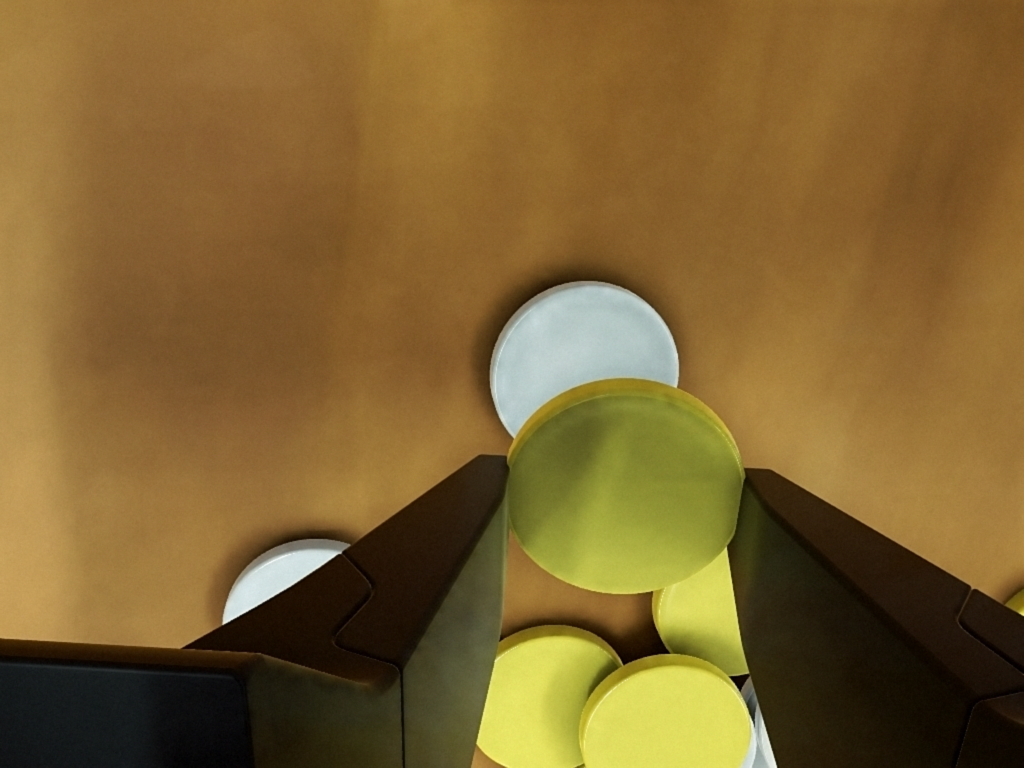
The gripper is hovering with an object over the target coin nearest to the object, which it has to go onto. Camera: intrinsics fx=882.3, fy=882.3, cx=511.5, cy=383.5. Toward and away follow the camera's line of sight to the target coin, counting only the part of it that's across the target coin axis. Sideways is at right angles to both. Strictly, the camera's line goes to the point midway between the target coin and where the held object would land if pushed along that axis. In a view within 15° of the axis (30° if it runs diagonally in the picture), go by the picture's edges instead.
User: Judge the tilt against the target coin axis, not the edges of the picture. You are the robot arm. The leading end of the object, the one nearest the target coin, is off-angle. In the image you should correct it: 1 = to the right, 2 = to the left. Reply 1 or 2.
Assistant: 2
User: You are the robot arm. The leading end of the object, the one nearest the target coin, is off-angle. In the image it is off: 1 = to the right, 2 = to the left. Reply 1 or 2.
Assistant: 1
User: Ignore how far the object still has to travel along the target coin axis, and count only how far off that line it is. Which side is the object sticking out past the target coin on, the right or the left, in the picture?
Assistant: left
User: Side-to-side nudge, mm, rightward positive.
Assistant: 3.0 mm
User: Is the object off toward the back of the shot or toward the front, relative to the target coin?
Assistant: Toward the back
